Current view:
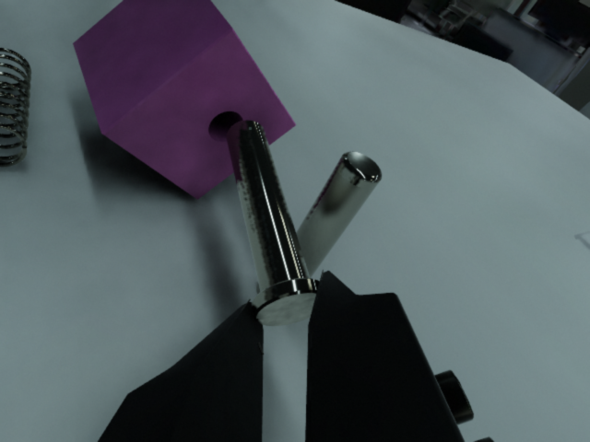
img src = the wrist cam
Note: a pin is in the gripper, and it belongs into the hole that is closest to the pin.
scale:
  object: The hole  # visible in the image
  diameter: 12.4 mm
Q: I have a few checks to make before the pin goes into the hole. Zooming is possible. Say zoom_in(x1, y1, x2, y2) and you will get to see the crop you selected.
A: zoom_in(100, 0, 350, 250)
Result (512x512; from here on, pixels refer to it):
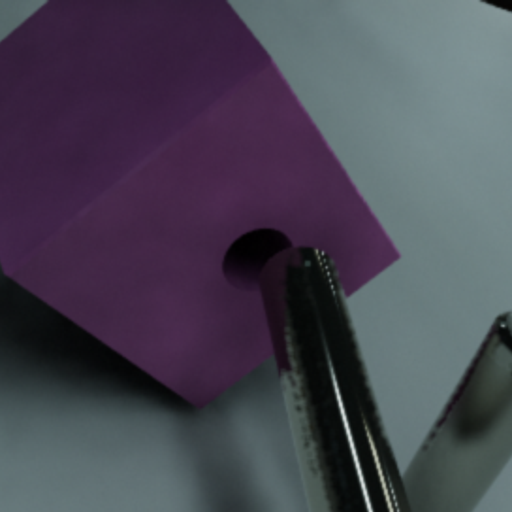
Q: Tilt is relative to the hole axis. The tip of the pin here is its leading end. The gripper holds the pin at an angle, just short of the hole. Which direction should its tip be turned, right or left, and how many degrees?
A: Left, 12 degrees
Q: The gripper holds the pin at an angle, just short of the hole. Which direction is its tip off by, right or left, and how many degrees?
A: Right, 12 degrees
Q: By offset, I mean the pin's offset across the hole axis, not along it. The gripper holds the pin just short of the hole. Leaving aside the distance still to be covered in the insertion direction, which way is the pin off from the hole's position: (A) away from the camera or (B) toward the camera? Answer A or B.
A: B
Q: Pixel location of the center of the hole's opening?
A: (258, 260)
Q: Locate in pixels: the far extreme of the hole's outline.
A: (273, 284)
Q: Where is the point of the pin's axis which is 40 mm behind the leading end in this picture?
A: (355, 495)
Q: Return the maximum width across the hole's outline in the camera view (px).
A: 75 px
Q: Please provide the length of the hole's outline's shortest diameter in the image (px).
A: 58 px
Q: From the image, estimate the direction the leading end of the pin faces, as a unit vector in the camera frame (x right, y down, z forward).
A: [-0.25, -0.79, 0.56]
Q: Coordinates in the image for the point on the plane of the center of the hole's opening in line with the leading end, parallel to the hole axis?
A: (263, 219)
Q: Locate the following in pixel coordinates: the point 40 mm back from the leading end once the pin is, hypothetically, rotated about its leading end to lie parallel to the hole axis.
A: (423, 473)
